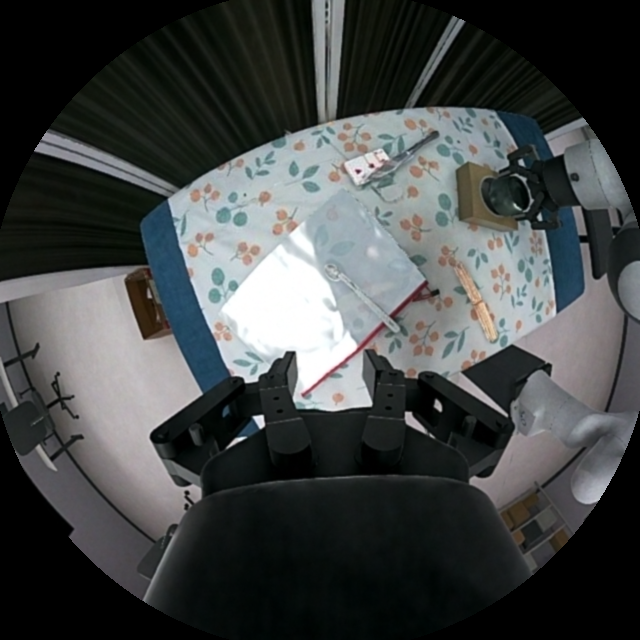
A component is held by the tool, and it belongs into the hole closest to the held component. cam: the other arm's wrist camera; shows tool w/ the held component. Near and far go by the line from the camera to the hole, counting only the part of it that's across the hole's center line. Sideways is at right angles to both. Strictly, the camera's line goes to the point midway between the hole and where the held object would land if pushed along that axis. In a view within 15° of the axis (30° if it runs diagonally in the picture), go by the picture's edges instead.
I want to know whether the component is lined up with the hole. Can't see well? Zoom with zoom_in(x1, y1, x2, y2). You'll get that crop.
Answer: zoom_in(430, 140, 530, 240)
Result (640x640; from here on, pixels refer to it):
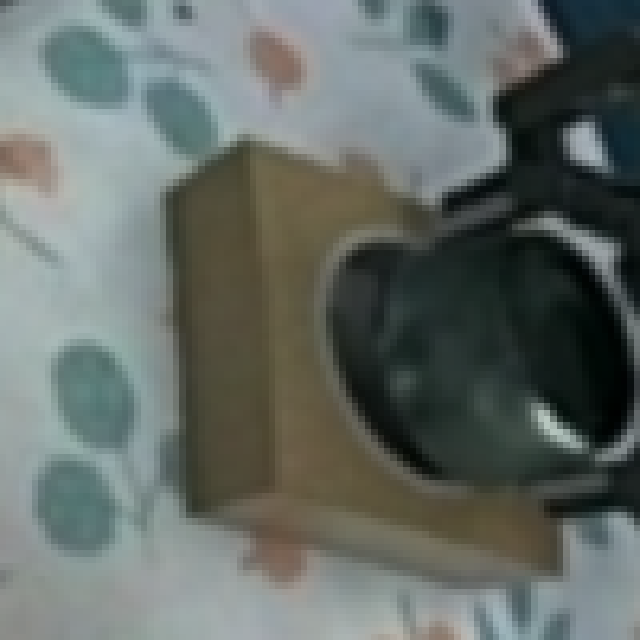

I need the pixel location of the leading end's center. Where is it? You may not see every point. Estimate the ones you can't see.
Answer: (463, 368)

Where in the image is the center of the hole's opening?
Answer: (422, 359)

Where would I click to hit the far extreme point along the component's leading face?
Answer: (529, 346)

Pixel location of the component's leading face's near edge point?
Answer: (389, 395)

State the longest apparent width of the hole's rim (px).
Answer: 259 px

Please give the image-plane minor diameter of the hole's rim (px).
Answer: 157 px

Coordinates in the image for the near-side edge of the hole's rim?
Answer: (343, 386)

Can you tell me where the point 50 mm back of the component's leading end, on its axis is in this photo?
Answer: (576, 336)

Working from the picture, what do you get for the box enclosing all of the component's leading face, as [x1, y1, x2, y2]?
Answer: [373, 247, 543, 493]

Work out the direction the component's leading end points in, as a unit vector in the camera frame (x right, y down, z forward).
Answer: [-0.01, -0.23, 0.97]

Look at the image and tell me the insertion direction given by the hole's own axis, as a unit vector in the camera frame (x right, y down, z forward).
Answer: [0.02, -0.22, 0.97]

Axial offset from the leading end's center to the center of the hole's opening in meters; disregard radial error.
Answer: Unclear from this far: probably 0.0000 to 0.0230 m. A closer look would help.

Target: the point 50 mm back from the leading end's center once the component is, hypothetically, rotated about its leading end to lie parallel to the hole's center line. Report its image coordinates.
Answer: (572, 333)

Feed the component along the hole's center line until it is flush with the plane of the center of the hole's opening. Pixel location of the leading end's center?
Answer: (439, 376)

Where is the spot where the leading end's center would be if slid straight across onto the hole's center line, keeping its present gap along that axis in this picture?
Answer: (445, 351)

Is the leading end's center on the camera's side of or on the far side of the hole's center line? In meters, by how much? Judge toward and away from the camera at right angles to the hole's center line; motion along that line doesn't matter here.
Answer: Hard to tell from this view: probably between 0.0010 m to the far side and 0.0140 m to the far side. A closer look or another angle would help.

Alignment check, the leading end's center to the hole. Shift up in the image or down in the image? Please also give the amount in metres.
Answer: up, 0.0067 m
